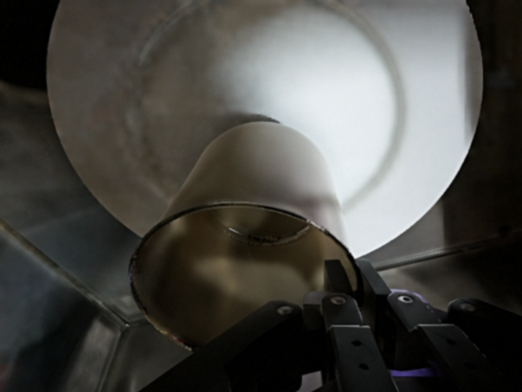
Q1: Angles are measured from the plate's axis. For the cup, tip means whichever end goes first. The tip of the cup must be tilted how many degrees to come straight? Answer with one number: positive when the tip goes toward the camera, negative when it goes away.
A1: +4.5°

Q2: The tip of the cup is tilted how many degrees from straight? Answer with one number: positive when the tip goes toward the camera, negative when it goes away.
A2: -4.5°

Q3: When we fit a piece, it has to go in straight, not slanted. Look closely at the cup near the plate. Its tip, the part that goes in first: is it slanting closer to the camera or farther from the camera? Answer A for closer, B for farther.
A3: B

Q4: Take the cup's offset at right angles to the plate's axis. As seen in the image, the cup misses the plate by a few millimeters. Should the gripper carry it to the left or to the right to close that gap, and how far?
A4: To the left, 2.1 mm

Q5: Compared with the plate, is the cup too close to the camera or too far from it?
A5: Too far

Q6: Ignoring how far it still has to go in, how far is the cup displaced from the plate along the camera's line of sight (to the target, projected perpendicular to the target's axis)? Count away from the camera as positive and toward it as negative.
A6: +21.3 mm
